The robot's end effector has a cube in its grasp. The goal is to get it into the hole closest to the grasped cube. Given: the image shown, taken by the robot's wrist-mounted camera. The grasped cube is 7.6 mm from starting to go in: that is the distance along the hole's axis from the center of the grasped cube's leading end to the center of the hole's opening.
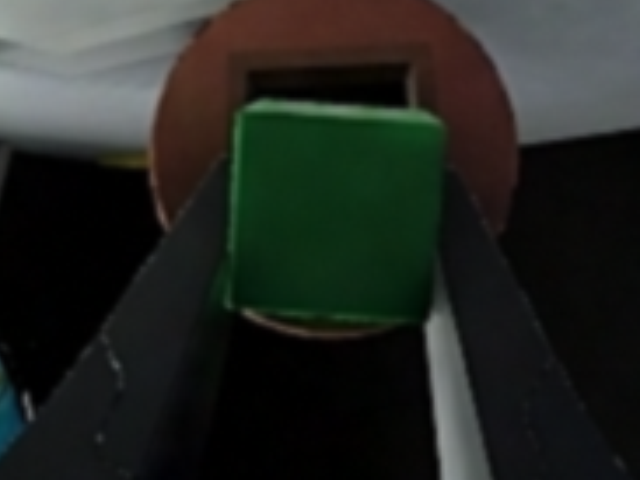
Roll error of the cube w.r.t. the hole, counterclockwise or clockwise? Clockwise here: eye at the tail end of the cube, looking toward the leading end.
Clockwise

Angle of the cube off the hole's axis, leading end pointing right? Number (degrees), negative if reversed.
1

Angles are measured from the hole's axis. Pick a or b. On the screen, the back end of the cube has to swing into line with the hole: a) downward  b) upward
b

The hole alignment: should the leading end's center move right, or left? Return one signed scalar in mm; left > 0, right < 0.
0.8

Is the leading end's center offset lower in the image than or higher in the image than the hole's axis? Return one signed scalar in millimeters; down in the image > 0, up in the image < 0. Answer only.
7.3

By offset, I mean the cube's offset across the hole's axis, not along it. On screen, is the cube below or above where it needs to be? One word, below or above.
below

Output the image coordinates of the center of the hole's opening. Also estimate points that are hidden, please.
(333, 149)

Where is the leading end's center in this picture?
(337, 188)

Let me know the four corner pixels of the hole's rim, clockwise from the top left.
(245, 69), (414, 61), (425, 230), (250, 238)

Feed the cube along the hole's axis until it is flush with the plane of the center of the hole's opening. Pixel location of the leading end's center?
(338, 192)

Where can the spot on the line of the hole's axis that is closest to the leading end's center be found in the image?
(333, 143)

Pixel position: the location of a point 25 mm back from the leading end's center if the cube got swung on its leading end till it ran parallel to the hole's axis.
(337, 172)
